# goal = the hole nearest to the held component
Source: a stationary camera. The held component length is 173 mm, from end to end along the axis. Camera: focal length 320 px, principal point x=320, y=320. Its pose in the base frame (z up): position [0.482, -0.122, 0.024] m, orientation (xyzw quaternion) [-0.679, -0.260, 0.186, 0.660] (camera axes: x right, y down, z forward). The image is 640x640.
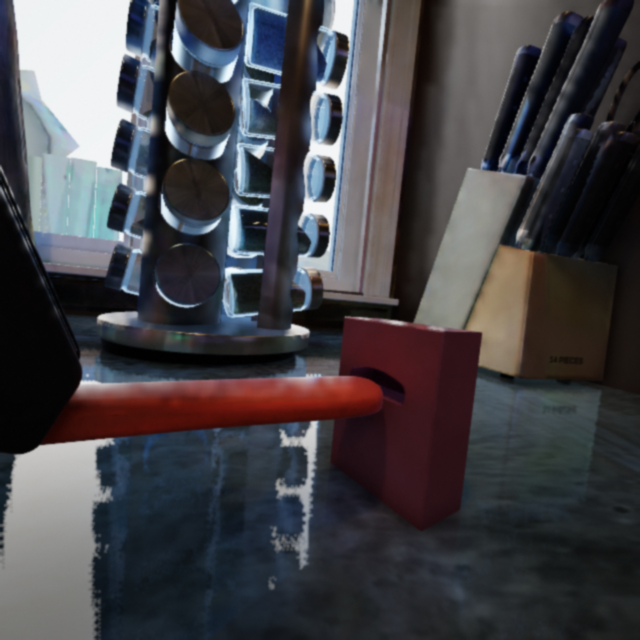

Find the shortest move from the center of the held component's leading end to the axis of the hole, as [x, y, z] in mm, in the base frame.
[0.9, -0.3, 2.6]
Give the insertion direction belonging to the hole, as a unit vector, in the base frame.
[0.30, 0.95, 0.00]
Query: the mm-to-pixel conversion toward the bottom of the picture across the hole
3.4
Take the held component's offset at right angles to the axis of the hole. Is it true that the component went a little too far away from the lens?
Yes
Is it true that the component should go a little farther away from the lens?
No
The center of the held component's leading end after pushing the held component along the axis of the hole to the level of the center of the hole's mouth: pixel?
x=371, y=389
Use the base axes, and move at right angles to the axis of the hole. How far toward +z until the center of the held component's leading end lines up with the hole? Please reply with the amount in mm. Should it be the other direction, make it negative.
2.6
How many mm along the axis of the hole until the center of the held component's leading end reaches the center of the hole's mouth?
1.2 mm
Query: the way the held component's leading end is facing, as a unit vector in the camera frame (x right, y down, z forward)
[0.76, 0.09, 0.65]
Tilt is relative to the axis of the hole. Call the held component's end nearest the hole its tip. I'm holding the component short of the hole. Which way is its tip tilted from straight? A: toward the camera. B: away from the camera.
B
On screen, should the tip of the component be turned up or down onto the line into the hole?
up
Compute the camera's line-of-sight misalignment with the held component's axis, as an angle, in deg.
40.8°
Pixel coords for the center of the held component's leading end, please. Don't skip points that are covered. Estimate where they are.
x=368, y=390
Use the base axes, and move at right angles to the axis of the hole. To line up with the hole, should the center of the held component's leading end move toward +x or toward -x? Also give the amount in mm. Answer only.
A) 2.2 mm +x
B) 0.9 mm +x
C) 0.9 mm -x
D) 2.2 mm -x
B
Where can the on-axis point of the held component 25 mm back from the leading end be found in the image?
x=303, y=394
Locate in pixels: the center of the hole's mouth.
x=374, y=381
